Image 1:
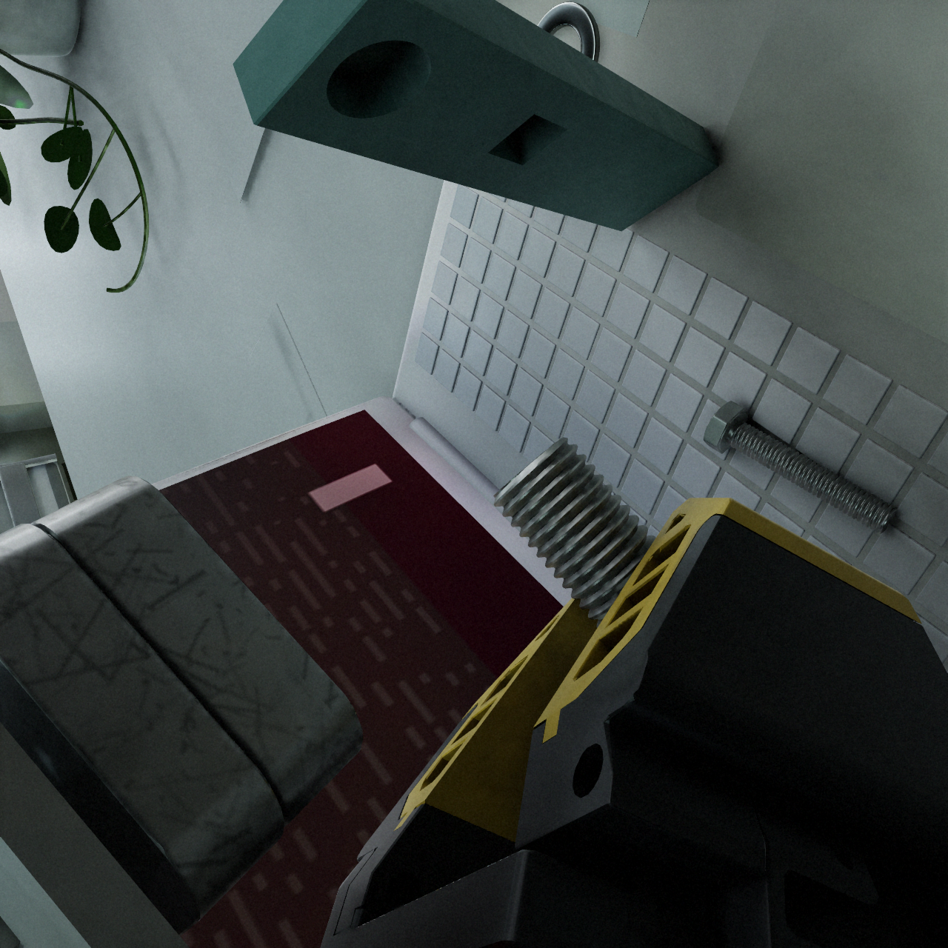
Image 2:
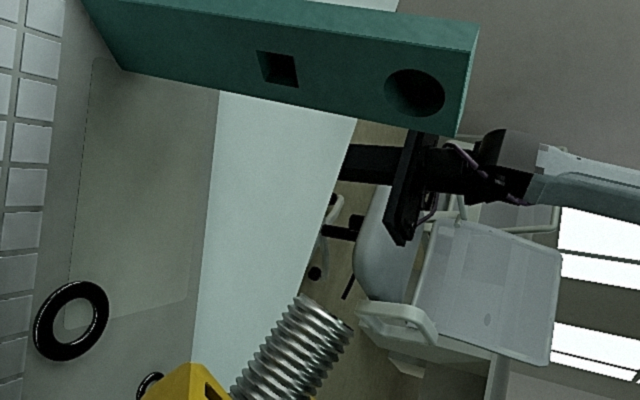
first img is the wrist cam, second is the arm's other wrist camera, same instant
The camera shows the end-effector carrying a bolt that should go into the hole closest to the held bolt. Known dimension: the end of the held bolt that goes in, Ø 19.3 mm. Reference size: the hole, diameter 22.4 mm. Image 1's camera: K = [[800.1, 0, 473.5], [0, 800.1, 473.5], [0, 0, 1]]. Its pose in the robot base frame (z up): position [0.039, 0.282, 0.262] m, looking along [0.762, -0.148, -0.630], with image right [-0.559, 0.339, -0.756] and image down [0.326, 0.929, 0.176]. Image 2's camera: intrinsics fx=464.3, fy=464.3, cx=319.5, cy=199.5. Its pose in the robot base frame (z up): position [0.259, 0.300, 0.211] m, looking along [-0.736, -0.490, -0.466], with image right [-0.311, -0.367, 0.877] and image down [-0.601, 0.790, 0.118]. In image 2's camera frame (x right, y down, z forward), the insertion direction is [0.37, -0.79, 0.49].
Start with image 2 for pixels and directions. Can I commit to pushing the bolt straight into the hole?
No. Tilt the bolt's back end 13° right and 16° closer to the camera, pivoting on its leading end. Then slide it straight in.
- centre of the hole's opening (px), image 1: x=379, y=81
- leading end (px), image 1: x=526, y=466
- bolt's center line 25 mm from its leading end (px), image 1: x=612, y=568
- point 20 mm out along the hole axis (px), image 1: x=411, y=166
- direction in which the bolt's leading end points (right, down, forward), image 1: [-0.64, -0.76, 0.05]
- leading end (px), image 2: x=328, y=311
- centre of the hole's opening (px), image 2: x=413, y=94
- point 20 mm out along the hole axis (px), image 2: x=397, y=134
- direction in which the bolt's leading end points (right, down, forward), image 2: [0.58, -0.79, 0.20]
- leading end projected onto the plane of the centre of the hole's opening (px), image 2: x=413, y=95
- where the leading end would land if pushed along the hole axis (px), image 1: x=381, y=79
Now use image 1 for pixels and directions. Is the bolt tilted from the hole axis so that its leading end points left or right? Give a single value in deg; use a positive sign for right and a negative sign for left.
-20
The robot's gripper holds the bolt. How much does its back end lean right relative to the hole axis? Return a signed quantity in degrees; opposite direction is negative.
20
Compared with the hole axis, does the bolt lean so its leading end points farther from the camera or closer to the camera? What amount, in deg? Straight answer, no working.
closer, 7°
